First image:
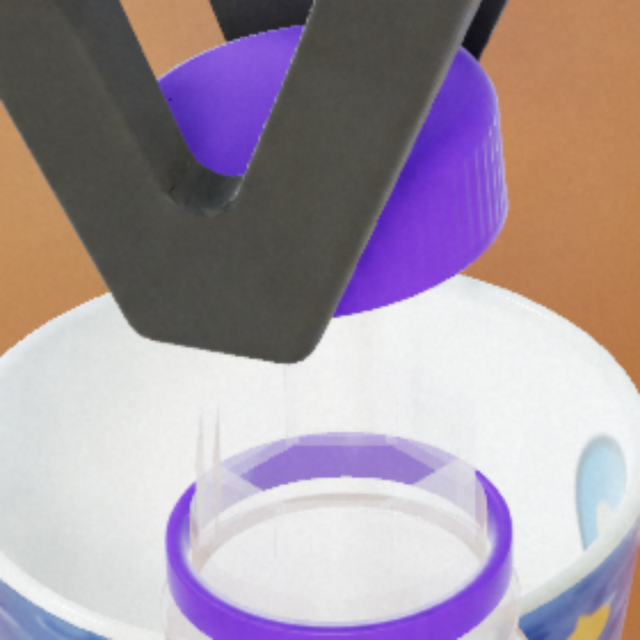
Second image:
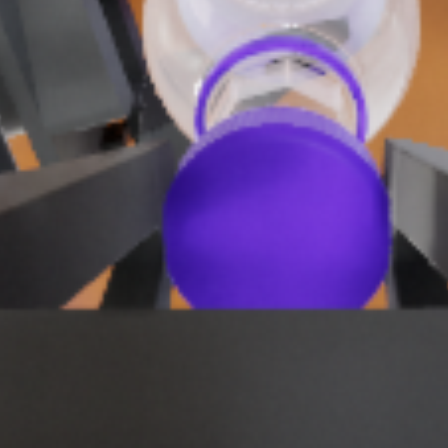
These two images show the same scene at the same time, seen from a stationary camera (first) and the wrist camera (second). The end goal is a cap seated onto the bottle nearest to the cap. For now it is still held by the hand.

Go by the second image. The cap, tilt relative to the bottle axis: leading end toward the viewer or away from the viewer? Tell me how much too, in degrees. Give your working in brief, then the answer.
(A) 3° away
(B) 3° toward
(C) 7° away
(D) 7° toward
If it were straight, the cap would be seen about 29° from end-on
It's seen about 22° from end-on
Its tail end leans 29 - 22 = 7° toward the viewer, so its leading end points away from the viewer
So: C

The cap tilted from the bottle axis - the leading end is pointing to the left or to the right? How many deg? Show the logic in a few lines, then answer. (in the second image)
Leading end at (278, 209)
10 mm back along its center line: (277, 238)
If it were straight, that would be at (277, 247)
The difference has a component of 0.7 px to the left
At about 7.87 px/mm, that's 0.7 / 7.87 = 0.1 mm
Its tail end leans asin(0.1 / 10) = 1° that way, so its leading end points to the right
So: Right, 1°

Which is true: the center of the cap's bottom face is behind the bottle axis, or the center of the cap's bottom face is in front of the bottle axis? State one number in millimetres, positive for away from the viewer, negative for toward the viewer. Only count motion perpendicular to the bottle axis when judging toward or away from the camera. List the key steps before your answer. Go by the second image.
The second image: leading end at (278, 209), bottle at (281, 150)
The first image: leading end at (324, 226), bottle at (337, 430)
Let g be the gap along the axis, d the offset away from the second image's camera, and s the offset to the right in the second image
s ≈ -0.4 mm
In the second image it looks 8.1 mm out along the axis: 0.43 g + 0.9 d = 8.1
In the first image it looks 16.3 mm out along the axis: 0.83 g - 0.2 d + 0.53 s = 16.3
Solving: g = 19.8 mm, d = -0.5 mm
So: -0.5
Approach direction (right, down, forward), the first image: [-0.01, 0.86, 0.51]
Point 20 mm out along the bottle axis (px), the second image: (281, 213)
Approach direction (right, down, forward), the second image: [0.01, -0.43, 0.90]
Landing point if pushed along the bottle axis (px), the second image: (278, 147)
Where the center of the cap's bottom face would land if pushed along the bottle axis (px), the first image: (329, 432)

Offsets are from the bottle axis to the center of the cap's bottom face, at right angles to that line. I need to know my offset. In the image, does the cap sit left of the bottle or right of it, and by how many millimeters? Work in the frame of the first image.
Left of it, 0.7 mm

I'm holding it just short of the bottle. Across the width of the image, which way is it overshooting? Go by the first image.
To the left.
